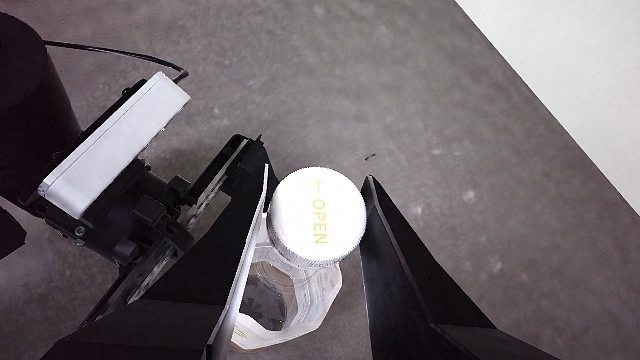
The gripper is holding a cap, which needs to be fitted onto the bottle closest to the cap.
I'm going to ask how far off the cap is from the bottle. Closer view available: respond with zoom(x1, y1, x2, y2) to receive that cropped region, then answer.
zoom(230, 150, 400, 320)
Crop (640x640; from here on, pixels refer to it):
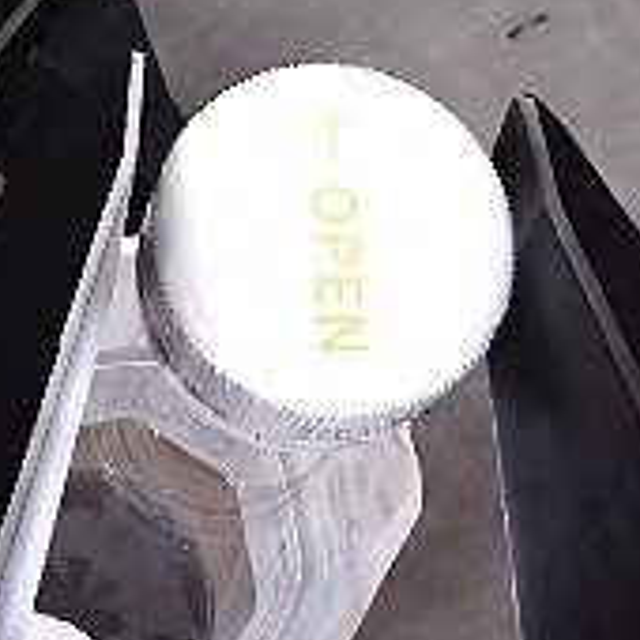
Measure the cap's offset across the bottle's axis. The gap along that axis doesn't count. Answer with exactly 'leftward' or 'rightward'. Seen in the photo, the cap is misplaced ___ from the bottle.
leftward
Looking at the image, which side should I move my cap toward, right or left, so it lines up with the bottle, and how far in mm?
Right, 1 mm
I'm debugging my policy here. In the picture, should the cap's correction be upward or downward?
Upward
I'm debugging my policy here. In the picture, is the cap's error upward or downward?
Downward
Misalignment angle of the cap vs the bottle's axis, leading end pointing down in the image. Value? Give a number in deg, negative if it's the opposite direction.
-2.3
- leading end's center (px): [305, 283]
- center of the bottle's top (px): [250, 367]
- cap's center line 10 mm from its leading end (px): [327, 249]
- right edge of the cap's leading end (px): [469, 295]
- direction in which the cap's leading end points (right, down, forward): [-0.20, 0.39, 0.90]
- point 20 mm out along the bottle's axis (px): [290, 309]
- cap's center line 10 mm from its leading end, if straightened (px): [332, 244]
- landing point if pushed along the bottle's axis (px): [243, 373]
